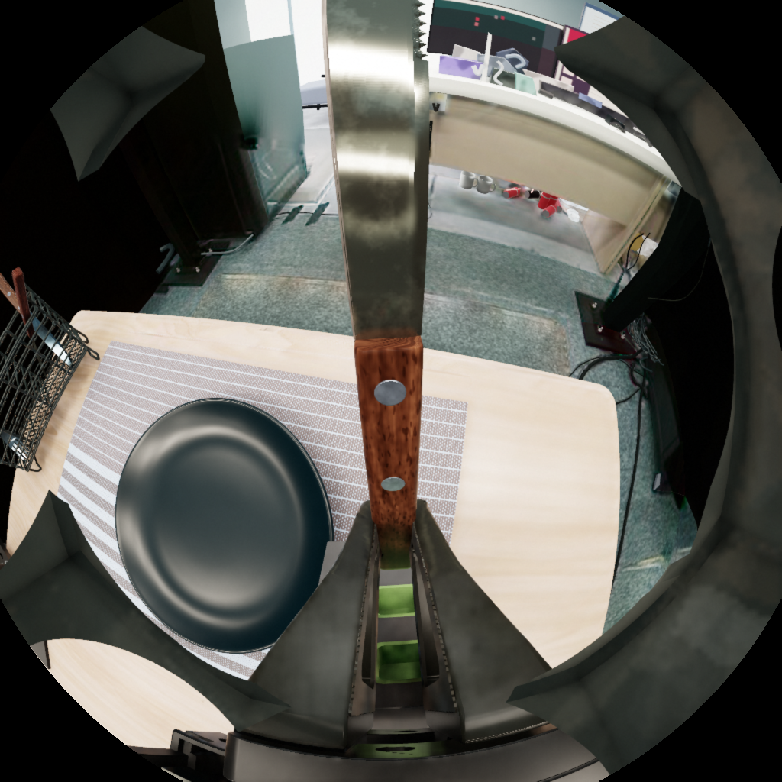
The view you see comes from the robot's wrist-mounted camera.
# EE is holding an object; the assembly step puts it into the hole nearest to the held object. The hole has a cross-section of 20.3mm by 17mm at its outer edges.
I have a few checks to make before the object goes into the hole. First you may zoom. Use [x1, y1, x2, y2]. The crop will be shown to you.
[280, 410, 520, 650]
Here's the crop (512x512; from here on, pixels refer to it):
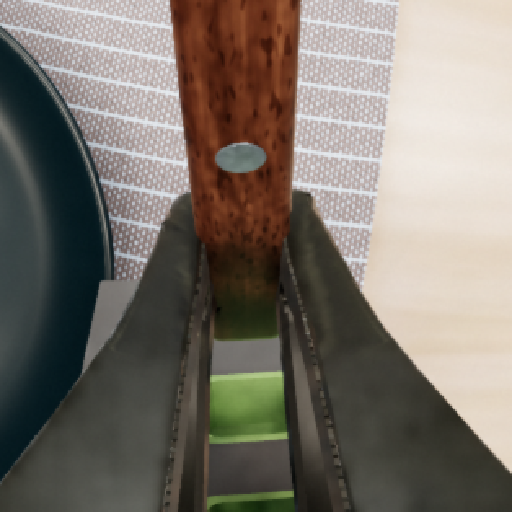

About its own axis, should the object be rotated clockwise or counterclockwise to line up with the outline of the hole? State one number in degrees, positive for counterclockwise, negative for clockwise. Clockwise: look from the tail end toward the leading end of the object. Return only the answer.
1

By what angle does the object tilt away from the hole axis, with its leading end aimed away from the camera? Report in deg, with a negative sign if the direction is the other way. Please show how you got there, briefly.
If it were straight, the object would be seen about 48° from end-on
It's seen about 21° from end-on
Its tail end leans 48 - 21 = 27° towards the camera, so its leading end points away from the camera
Answer: 27

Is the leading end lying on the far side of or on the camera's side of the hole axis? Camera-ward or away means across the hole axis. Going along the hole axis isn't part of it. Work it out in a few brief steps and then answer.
Leading end at (245, 318), hole at (249, 405)
Gap along the axis ≈ 25.3 mm
Pushed straight in, it lands at (249, 400)
Its miss has a component of 5.9 px away from the camera
Scale that way ≈ 3.3 px/mm
Offset = 5.9 / 3.3 = 1.8 mm
Answer: Far side

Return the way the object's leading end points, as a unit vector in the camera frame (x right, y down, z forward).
[0.02, 0.80, 0.60]
